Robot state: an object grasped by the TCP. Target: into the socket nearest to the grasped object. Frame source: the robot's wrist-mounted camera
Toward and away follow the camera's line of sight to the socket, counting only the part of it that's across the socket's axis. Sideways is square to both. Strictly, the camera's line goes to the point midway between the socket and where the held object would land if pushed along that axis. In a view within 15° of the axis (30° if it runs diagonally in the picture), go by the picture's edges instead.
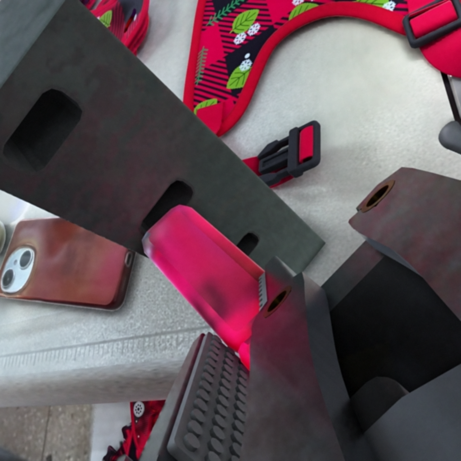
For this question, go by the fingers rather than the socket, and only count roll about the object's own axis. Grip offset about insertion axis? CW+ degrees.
+14°

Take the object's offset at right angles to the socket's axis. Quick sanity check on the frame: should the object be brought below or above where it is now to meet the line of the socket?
Above

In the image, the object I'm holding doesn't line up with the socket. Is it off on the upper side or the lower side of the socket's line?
lower

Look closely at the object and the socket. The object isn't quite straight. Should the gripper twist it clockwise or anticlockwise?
anticlockwise

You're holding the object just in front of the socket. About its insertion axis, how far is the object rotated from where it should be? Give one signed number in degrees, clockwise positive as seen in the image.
+13°

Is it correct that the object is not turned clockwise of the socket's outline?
No
